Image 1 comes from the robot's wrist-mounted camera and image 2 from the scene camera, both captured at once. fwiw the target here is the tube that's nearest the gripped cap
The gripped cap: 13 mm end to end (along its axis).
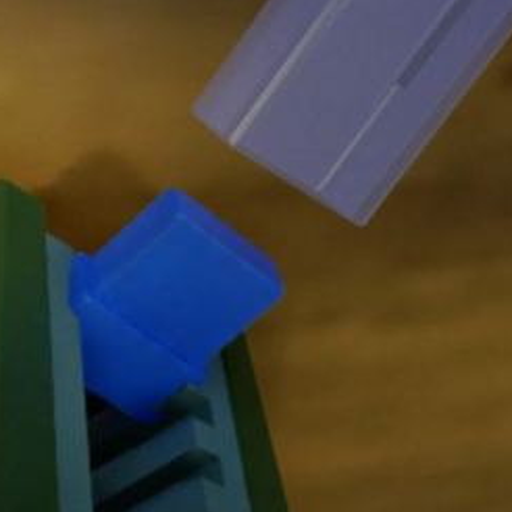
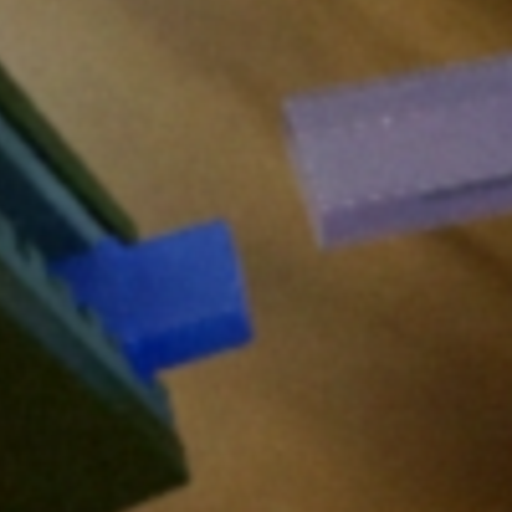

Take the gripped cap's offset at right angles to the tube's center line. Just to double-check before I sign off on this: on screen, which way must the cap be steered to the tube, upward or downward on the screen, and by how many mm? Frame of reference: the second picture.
Upward, 6.2 mm
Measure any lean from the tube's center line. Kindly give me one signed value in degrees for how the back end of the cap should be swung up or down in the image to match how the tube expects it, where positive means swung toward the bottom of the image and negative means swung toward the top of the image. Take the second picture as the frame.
-5°
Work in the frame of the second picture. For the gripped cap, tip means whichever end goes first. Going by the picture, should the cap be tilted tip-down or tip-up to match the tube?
tip-down
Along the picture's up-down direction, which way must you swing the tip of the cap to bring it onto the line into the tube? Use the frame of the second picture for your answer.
Downward
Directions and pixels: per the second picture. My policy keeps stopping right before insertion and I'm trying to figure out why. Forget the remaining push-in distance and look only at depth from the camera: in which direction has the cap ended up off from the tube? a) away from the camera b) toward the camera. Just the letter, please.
a
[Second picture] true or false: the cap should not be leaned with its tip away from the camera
false
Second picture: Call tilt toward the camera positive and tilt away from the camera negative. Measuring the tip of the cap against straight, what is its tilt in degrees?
+13°
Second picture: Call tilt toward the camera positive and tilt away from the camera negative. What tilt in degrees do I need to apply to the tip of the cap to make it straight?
-13°
